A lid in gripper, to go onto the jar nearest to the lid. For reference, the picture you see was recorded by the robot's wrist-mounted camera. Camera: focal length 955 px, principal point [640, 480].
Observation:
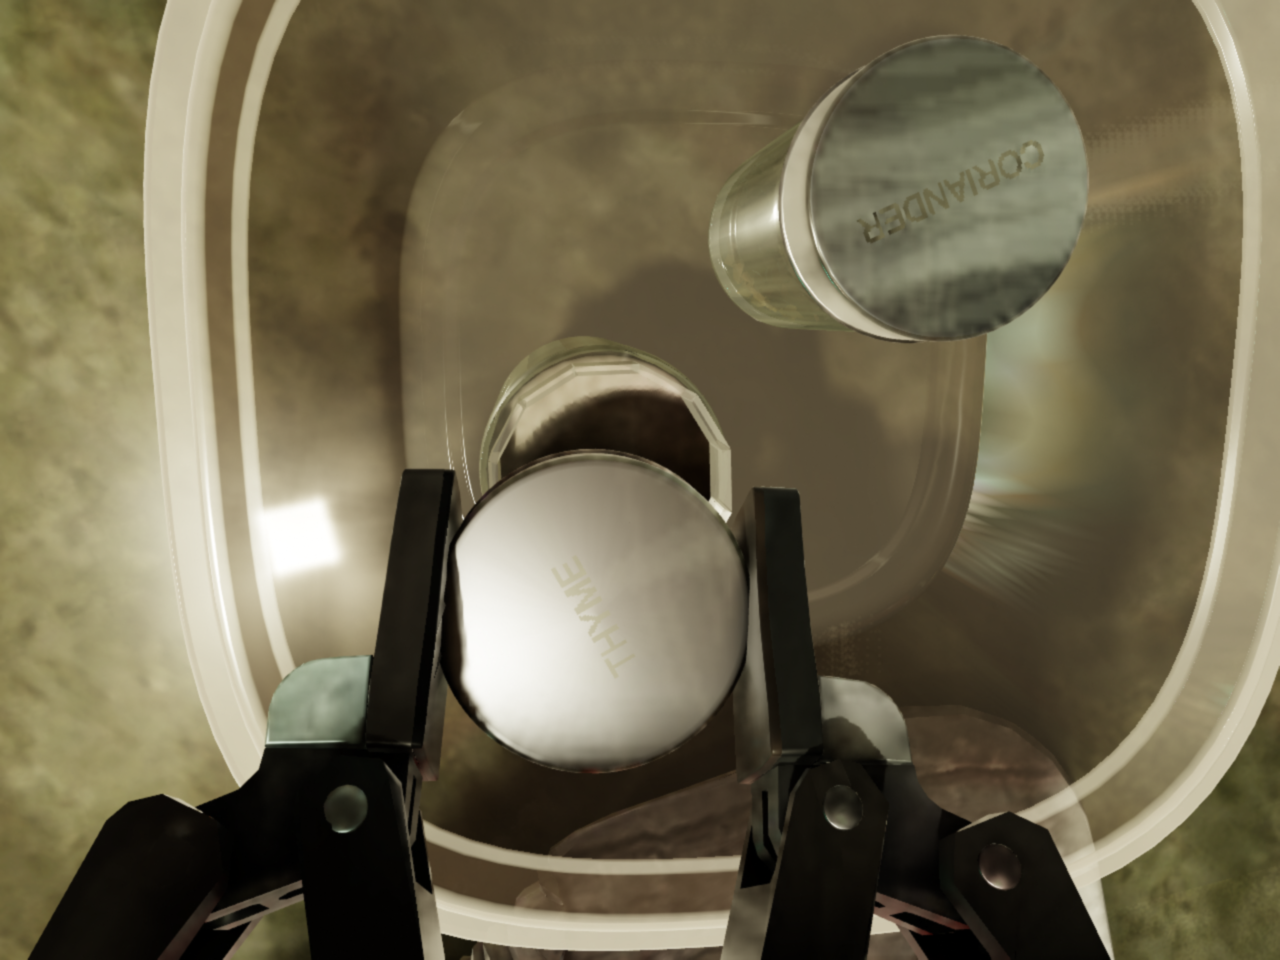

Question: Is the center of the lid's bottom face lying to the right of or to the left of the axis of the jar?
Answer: Left

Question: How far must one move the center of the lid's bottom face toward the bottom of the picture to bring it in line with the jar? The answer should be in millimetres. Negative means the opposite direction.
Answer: -16

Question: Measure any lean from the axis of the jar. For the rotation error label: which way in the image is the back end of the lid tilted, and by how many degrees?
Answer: Left, 2°

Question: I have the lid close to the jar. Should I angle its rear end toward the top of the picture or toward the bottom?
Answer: Bottom

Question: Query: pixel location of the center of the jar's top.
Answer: [611, 487]

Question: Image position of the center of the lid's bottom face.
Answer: [592, 598]

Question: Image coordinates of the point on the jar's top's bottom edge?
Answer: [612, 607]

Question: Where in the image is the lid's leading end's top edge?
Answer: [590, 448]

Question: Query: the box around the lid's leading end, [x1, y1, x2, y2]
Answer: [441, 449, 740, 745]

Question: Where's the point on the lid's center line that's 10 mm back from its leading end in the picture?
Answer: [594, 610]

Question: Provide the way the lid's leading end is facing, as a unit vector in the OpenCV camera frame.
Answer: [-0.08, -0.05, 1.00]

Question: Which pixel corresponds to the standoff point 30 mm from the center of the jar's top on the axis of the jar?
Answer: [632, 531]

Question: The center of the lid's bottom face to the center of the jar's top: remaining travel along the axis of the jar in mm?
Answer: Can't tell exactly when looking along the axis: probably 0 to 7 mm. A side view would help.

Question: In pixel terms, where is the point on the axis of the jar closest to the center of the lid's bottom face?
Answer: [614, 492]

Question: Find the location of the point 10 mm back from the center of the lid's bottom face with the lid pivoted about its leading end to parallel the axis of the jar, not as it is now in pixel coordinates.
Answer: [596, 619]

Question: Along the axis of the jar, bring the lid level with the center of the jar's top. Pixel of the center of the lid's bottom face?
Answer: [590, 590]
